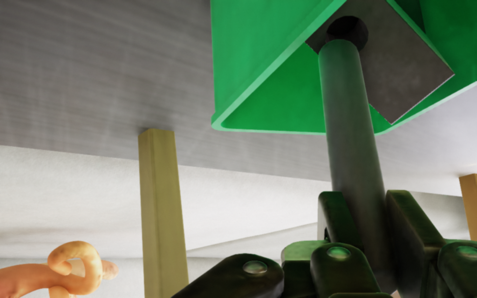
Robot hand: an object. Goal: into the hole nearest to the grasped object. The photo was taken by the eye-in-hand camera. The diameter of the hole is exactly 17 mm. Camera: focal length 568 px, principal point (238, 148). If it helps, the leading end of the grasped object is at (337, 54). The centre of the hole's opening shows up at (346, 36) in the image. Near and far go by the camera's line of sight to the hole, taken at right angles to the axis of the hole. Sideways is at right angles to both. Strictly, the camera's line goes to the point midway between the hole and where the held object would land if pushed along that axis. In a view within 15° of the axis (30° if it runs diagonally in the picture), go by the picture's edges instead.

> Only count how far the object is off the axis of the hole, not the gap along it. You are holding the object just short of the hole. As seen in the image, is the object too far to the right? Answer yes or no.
No
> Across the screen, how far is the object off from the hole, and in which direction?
5.6 mm to the left
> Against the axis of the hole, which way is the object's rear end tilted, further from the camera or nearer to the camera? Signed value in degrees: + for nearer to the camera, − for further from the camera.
-13
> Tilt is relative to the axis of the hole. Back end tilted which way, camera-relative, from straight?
Away from the camera.
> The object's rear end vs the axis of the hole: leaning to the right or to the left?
left
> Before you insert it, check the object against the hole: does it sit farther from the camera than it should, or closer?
Farther
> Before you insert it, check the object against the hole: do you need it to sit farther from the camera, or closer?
Closer
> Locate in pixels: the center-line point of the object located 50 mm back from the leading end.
(350, 142)
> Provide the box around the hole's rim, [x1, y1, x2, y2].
[325, 15, 368, 56]
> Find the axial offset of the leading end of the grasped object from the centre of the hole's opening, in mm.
5.8 mm
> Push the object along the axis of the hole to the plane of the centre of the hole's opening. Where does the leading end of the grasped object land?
(336, 48)
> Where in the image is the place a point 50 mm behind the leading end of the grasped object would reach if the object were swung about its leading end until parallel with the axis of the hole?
(357, 112)
